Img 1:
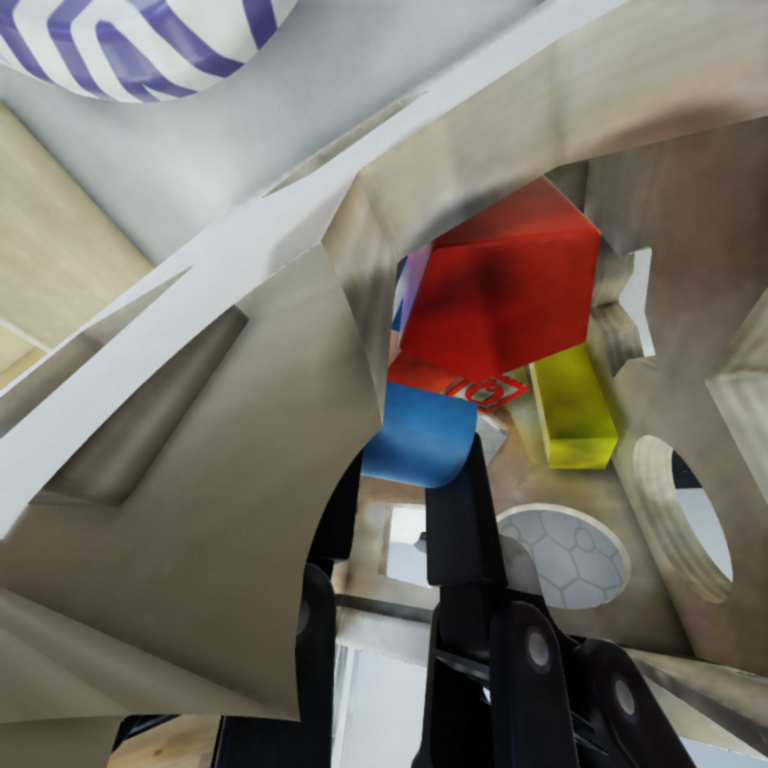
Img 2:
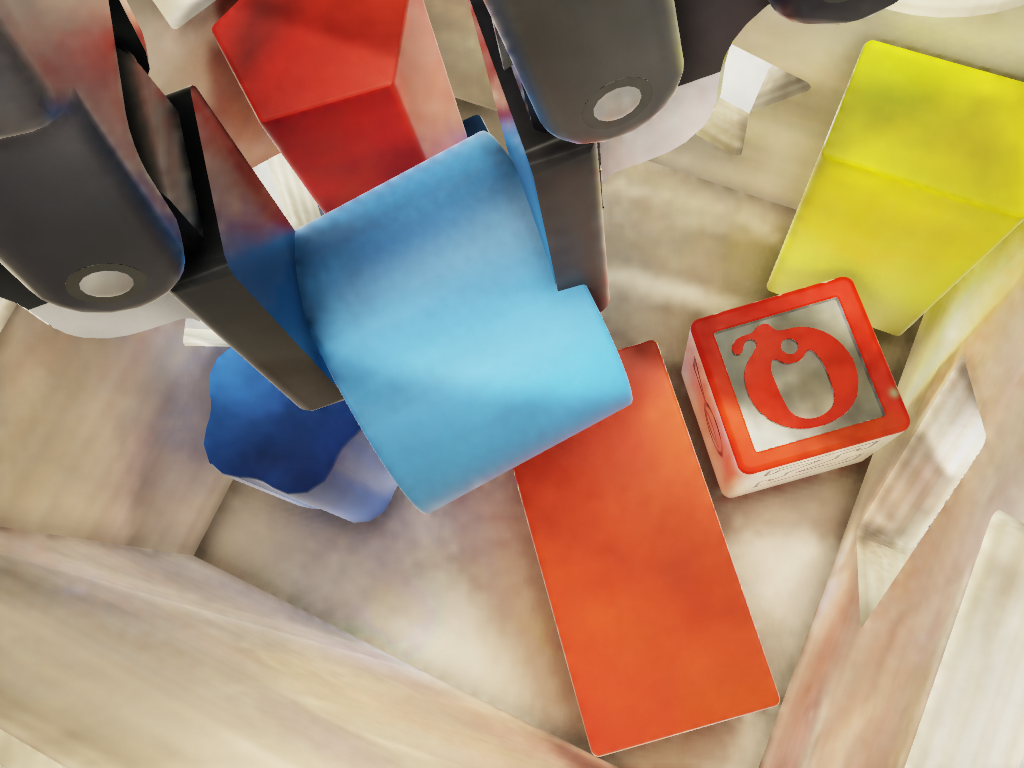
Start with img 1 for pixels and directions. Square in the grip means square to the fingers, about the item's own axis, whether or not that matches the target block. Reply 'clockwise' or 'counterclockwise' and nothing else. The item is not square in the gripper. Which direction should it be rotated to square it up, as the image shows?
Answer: clockwise
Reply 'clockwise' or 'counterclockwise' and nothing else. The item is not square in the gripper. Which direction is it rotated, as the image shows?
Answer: counterclockwise
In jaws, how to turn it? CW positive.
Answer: +11°
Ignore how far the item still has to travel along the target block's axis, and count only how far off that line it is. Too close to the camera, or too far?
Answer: Too close.
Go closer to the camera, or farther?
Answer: Farther.
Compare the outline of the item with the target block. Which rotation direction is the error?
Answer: Counterclockwise
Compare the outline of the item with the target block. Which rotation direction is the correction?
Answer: Clockwise
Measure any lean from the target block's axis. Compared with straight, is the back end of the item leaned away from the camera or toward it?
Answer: Away from the camera
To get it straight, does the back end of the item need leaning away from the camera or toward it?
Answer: Toward the camera
